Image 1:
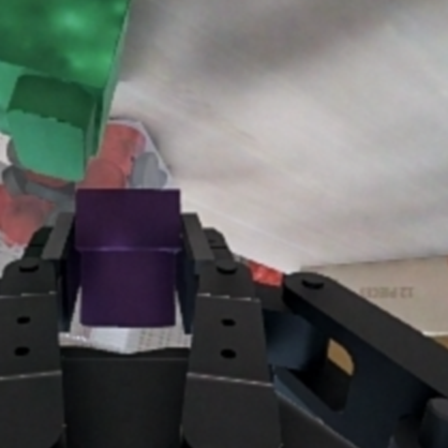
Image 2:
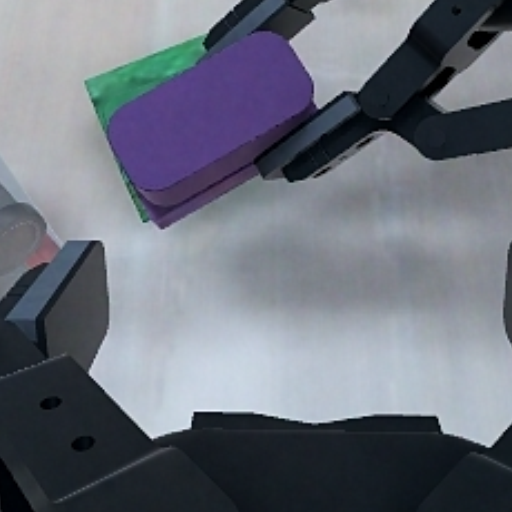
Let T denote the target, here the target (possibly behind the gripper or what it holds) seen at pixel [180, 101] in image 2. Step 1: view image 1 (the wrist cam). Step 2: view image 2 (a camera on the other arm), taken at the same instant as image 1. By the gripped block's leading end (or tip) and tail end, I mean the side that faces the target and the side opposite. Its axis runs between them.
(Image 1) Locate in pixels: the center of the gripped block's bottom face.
(128,207)
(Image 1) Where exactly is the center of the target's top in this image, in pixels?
(48,151)
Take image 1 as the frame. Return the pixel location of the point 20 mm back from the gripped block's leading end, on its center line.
(128,264)
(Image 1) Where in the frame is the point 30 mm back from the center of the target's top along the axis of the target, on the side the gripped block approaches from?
(25,229)
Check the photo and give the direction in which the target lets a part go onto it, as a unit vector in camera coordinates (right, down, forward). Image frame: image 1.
[0.23, -0.93, 0.27]
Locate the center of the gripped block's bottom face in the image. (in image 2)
(220,146)
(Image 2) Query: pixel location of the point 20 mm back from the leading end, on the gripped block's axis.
(216,128)
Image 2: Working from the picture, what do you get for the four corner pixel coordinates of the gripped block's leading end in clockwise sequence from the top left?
(118,154), (277,65), (323,137), (160,231)
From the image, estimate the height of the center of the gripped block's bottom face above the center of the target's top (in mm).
14.1
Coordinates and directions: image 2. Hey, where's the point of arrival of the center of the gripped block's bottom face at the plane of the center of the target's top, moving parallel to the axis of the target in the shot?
(224,165)
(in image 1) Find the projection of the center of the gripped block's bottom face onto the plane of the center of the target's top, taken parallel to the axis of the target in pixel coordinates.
(137,170)
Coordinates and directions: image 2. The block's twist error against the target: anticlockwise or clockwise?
The twist error is anticlockwise.
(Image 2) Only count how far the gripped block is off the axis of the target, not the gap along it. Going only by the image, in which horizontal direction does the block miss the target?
Rightward
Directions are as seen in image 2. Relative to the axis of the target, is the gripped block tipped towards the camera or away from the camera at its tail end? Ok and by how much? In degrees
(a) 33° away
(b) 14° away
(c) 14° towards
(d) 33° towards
c
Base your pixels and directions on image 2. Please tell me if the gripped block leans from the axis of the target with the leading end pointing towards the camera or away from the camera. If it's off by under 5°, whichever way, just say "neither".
Away
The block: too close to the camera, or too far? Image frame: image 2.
Too close
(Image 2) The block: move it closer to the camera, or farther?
Farther
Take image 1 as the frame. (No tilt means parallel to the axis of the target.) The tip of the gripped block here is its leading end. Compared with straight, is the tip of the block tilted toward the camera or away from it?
The tip is tilted 5° toward the camera.
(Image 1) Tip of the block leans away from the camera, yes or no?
No
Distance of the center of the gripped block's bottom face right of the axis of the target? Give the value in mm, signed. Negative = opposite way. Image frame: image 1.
32.6
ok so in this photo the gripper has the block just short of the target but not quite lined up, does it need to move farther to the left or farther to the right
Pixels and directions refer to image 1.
farther to the left
